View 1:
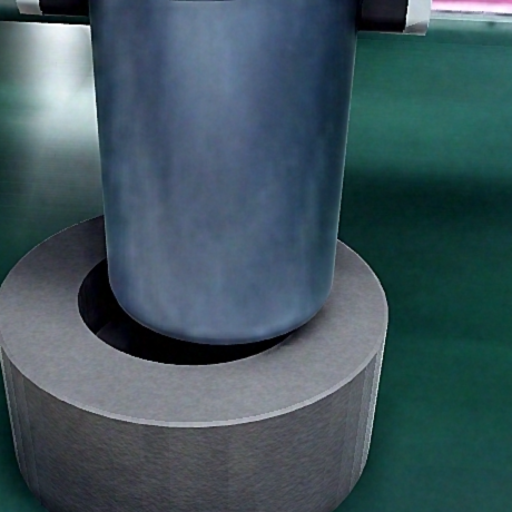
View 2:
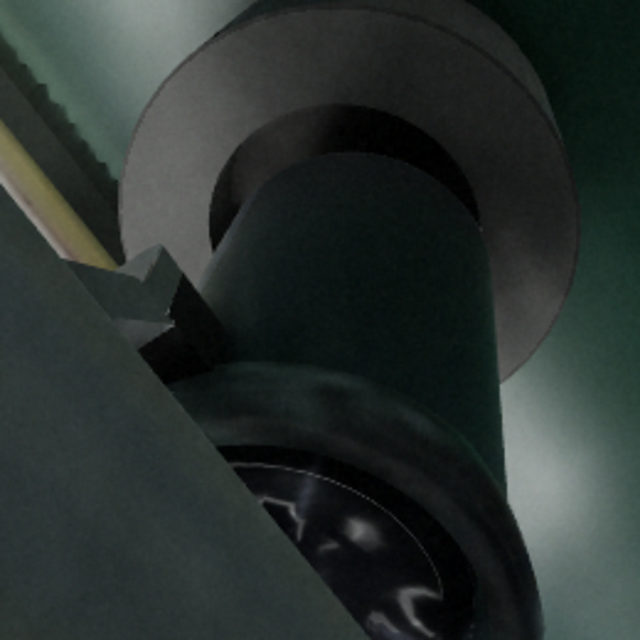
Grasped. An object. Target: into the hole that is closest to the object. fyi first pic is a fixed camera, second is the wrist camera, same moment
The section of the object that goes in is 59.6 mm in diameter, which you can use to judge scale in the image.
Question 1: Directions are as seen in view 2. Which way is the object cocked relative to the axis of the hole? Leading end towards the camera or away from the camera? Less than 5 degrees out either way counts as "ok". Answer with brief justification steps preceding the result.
If it were straight, the object would be seen about 28° from end-on
It's seen about 28° from end-on
Its rear end leans 28 - 28 = 0°
Final answer: ok
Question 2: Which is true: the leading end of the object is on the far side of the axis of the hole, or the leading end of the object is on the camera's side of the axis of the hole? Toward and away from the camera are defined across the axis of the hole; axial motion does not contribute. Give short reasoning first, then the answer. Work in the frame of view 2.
View 2: leading end at (357, 271), hole at (342, 235)
View 1: leading end at (221, 283), hole at (193, 293)
Let g be the gap along the axis, d the offset away from view 2's camera, and s the offset to the right in view 2
s ≈ 5.2 mm
In view 2 it looks 6.7 mm out along the axis: 0.44 g + 0.9 d - 0.03 s = 6.7
In view 1 it looks 2.9 mm out along the axis: 0.83 g - 0.45 d + 0.34 s = 2.9
Solving: g = 4.3 mm, d = 5.5 mm
Final answer: Far side
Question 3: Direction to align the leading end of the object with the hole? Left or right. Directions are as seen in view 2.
Left
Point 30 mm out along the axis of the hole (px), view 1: (193, 195)
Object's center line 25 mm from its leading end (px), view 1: (222, 200)
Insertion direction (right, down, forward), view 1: [-0.03, 0.81, 0.58]
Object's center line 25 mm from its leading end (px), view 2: (343, 328)
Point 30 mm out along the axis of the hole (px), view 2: (324, 300)
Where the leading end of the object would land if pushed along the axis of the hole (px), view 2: (359, 262)
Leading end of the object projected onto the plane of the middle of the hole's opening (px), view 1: (221, 296)
